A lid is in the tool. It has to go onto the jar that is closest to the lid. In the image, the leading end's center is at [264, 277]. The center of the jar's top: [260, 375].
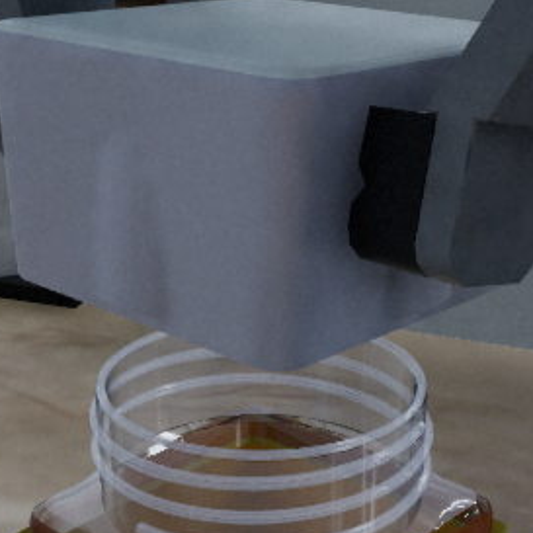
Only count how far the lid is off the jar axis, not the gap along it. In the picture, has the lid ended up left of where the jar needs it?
No
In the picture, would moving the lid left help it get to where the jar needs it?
Yes
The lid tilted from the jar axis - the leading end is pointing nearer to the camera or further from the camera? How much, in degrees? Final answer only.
Nearer, 2°
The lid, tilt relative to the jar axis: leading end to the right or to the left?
Left
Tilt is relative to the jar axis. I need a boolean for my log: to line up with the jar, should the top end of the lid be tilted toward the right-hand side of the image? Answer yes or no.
no
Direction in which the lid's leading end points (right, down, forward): [-0.02, 0.94, 0.35]
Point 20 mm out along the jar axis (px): [259, 244]
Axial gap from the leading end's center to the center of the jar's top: 1.52 cm
